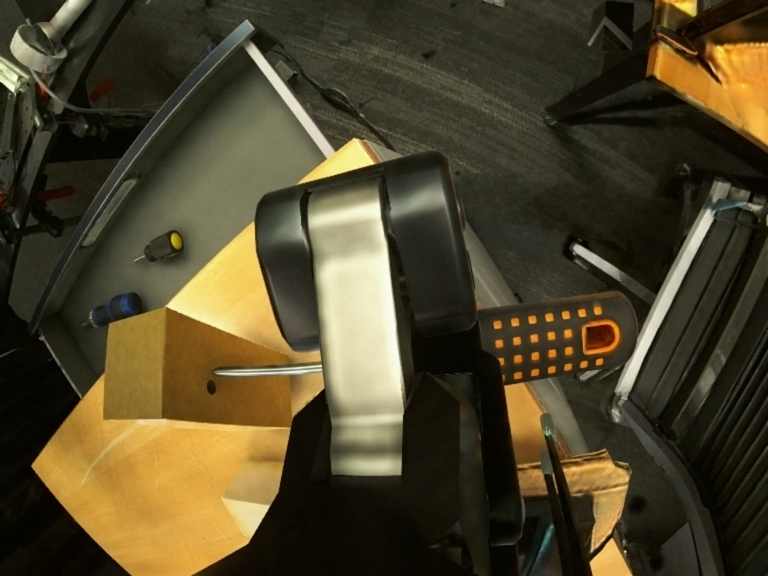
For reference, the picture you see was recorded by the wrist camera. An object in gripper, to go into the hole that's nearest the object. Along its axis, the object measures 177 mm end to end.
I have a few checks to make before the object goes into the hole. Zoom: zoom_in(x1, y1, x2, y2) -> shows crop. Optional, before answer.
zoom_in(170, 320, 270, 420)
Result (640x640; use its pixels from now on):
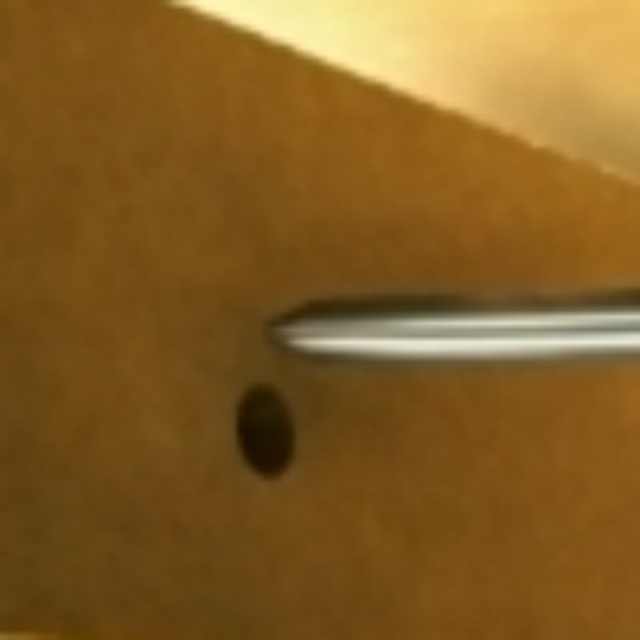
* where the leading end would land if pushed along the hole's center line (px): (253, 335)

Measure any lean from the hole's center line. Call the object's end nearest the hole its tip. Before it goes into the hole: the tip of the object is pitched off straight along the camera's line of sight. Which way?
Toward the lens

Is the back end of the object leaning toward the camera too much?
No
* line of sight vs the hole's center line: 49°

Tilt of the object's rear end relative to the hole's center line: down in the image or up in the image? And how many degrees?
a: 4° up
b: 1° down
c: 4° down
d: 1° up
c

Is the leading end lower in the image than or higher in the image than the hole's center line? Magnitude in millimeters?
higher, 6.8 mm

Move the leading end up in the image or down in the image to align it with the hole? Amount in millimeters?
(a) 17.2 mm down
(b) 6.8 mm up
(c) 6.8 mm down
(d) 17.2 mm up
c
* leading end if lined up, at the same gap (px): (282, 429)
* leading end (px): (269, 333)
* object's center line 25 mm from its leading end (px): (577, 315)
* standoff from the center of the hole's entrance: 1.5 mm

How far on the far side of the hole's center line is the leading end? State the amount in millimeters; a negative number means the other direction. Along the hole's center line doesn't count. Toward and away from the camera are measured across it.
0.2
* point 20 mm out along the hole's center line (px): (490, 405)
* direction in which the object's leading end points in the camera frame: [-0.98, 0.13, 0.15]
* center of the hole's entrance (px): (266, 431)
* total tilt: 7°
